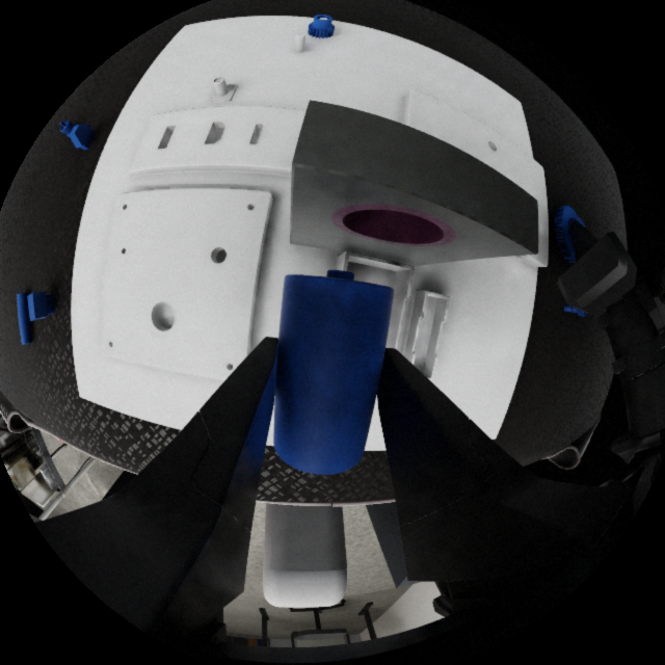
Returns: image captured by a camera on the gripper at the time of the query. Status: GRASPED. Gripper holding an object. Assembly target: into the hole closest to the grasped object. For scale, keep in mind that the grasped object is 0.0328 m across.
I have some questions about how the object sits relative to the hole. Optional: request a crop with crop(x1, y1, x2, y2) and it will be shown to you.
crop(170, 140, 560, 530)
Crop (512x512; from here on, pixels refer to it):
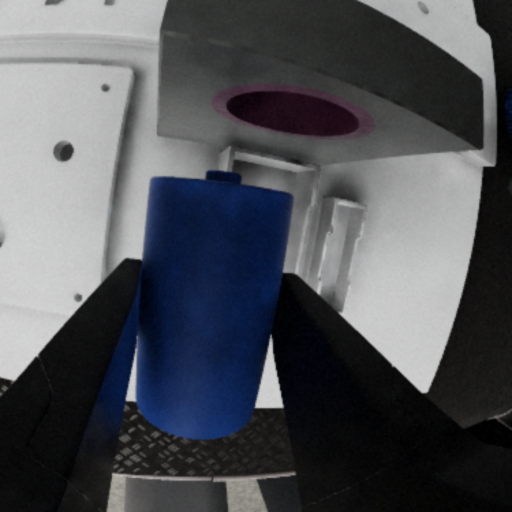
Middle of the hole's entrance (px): (292, 116)
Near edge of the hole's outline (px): (302, 94)
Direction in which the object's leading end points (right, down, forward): [0.12, -0.98, -0.18]
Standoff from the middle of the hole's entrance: 17.6 mm
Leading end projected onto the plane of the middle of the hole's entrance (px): (235, 99)
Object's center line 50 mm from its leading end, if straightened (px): (193, 371)
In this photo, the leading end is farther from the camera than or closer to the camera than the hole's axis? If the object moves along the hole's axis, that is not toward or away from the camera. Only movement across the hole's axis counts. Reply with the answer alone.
Closer
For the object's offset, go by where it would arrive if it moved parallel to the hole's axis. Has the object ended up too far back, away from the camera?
No
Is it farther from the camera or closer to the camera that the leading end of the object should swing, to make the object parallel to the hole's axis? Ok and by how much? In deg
Farther, 2 degrees
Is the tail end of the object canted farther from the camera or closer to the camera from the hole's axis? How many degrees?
Farther, 2 degrees
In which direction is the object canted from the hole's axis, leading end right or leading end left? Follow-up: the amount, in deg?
Left, 1 degree
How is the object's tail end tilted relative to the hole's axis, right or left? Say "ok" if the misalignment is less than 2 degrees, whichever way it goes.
ok
